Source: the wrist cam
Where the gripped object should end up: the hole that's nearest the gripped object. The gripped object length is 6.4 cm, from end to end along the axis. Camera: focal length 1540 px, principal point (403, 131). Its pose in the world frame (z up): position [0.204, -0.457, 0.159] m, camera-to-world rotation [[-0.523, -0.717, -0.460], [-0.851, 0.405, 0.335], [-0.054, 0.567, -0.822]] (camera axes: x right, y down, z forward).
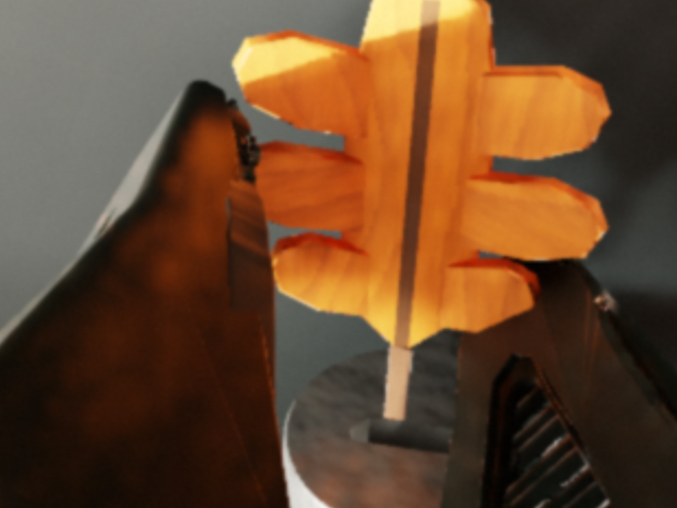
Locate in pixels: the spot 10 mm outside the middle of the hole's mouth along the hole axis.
(422, 372)
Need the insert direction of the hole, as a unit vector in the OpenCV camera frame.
[-0.08, 0.82, 0.57]
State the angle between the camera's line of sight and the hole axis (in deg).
44°
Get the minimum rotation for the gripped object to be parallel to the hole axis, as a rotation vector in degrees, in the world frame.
[5, 7, -1]
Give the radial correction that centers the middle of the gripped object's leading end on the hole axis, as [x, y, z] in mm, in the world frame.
[-1.4, -1.9, 0.4]
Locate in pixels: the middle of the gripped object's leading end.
(395, 413)
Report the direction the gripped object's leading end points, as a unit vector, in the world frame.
[-0.81, 0.57, -0.16]
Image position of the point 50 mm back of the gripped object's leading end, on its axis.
(424, 86)
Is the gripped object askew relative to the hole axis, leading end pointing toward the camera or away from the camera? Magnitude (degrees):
away, 9°
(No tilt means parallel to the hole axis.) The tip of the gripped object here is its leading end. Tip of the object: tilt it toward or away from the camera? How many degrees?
Toward, 9°
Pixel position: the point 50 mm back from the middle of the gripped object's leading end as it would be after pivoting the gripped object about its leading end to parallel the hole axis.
(436, 34)
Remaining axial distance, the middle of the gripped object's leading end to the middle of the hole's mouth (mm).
2.9 mm
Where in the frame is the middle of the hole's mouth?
(414, 436)
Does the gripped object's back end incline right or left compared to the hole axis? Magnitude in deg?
left, 1°
